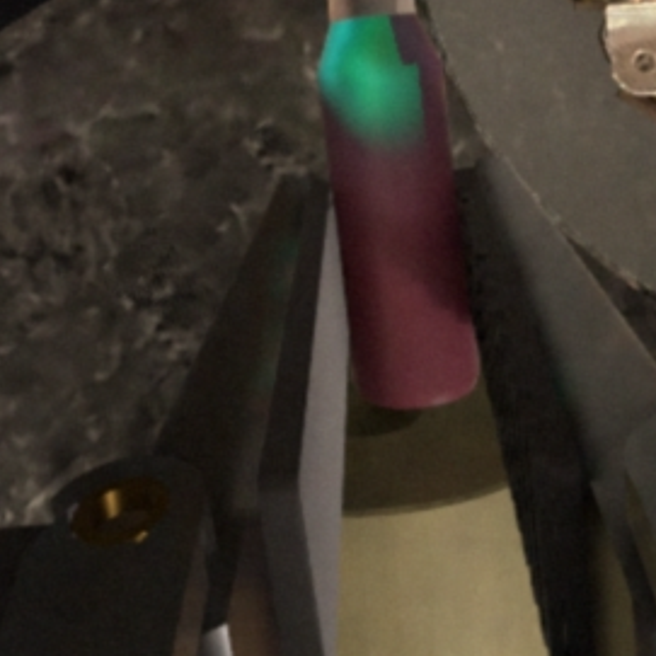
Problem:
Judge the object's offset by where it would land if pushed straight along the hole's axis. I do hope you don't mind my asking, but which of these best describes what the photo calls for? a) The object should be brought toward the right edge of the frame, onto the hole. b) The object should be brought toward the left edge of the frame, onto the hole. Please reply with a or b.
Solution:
b
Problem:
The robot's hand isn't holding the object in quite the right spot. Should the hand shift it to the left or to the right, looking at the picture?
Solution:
It should shift it to the left.
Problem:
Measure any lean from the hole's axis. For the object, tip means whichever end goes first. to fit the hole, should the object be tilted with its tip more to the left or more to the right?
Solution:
left
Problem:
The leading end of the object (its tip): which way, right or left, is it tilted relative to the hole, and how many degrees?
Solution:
Right, 3.1°
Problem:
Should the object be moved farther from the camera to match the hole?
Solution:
Yes
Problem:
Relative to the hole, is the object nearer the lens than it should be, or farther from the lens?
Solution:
Nearer
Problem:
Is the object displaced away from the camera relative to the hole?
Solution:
No
